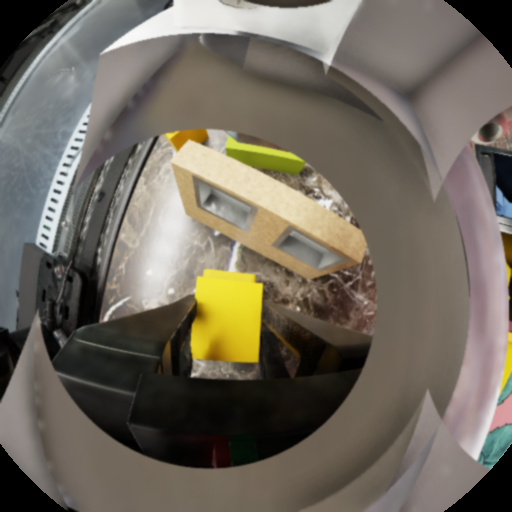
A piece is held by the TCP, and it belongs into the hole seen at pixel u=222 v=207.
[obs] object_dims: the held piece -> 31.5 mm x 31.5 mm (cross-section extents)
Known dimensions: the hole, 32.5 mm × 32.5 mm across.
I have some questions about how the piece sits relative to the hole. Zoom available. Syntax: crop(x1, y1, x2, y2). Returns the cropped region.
crop(90, 90, 380, 380)
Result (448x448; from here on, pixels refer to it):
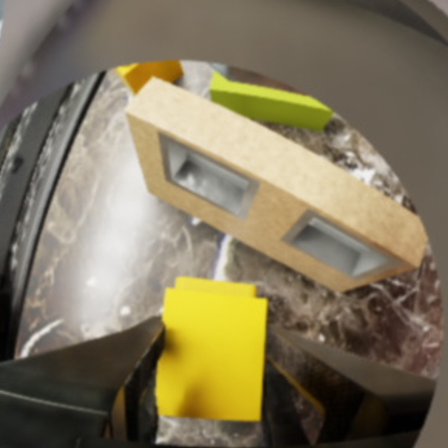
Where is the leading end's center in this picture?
(213, 288)
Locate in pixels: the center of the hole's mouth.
(205, 180)
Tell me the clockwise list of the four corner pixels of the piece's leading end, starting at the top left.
(175, 275), (258, 284), (243, 299), (176, 292)
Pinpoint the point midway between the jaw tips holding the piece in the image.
(208, 339)
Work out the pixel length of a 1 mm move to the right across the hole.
2.6
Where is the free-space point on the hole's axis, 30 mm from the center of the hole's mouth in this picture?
(165, 246)
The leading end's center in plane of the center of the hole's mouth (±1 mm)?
no
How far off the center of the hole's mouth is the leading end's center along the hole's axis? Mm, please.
35.5 mm
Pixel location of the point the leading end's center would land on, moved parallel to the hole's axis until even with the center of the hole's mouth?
(257, 206)
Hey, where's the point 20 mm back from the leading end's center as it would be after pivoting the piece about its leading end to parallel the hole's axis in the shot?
(187, 339)
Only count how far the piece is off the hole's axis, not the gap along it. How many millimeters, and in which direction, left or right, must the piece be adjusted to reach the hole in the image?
22.3 mm, left
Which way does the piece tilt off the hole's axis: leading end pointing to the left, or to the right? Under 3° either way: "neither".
left
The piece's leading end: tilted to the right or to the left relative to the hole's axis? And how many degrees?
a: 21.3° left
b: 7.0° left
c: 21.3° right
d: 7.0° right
a
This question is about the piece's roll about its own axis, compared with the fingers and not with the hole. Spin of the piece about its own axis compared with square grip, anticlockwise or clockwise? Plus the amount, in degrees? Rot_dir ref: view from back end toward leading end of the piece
0.5° anticlockwise
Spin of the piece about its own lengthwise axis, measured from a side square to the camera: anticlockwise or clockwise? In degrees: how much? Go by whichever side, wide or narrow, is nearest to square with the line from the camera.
4.7° clockwise
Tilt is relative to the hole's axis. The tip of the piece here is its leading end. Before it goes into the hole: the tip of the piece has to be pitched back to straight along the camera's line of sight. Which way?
Toward the lens
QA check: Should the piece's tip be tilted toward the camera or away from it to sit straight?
The tip should be tilted 7.8° toward the camera.
